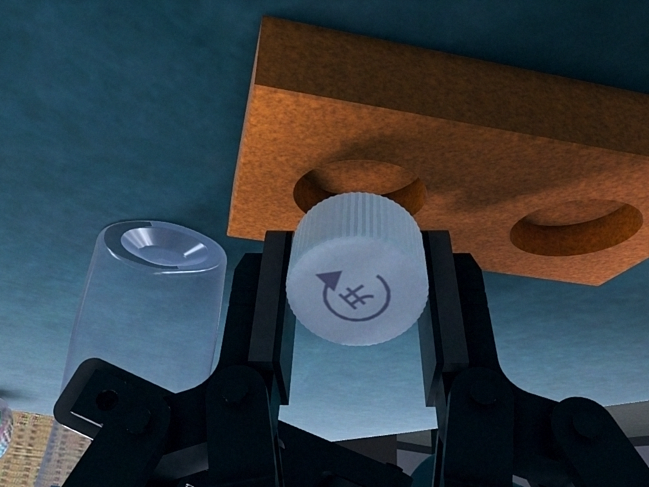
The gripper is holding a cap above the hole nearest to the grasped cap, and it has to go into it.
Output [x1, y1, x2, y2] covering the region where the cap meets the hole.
[260, 50, 550, 340]
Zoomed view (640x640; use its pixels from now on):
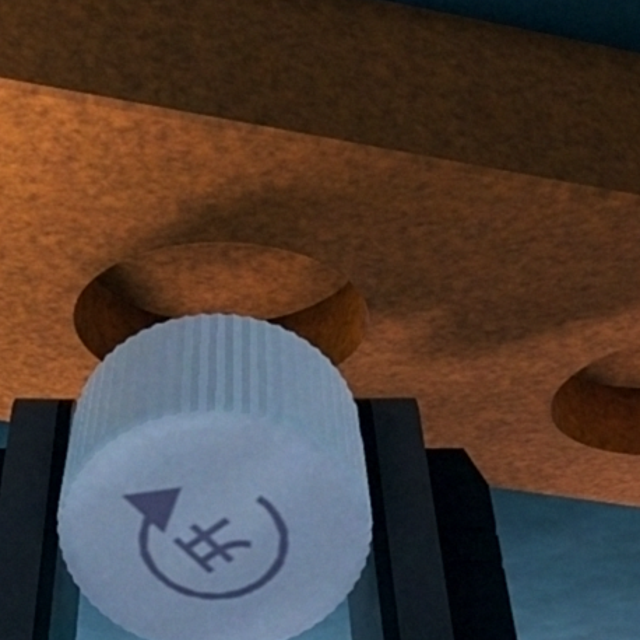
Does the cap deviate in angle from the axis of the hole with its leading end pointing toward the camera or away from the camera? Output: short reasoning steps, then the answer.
If it were straight, the cap would be seen about 64° from end-on
It's seen about 34° from end-on
Its back end leans 64 - 34 = 30° toward the camera, so its leading end points away from the camera
So: away
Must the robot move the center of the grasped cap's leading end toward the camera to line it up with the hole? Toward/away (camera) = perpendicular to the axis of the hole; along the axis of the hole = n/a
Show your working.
Leading end at (215, 438), hole at (220, 325)
Gap along the axis ≈ 19.7 mm
Pushed straight in, it lands at (218, 287)
Its miss has a component of 38.2 px toward the camera
Scale that way ≈ 4.34 px/mm
Offset = 38.2 / 4.34 = 8.8 mm
So: no
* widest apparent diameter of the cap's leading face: 287 px
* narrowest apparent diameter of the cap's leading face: 238 px
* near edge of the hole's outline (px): (221, 242)
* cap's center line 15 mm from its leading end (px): (213, 521)
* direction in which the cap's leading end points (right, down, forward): [0.06, -0.55, 0.83]
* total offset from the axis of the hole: 8.8 mm
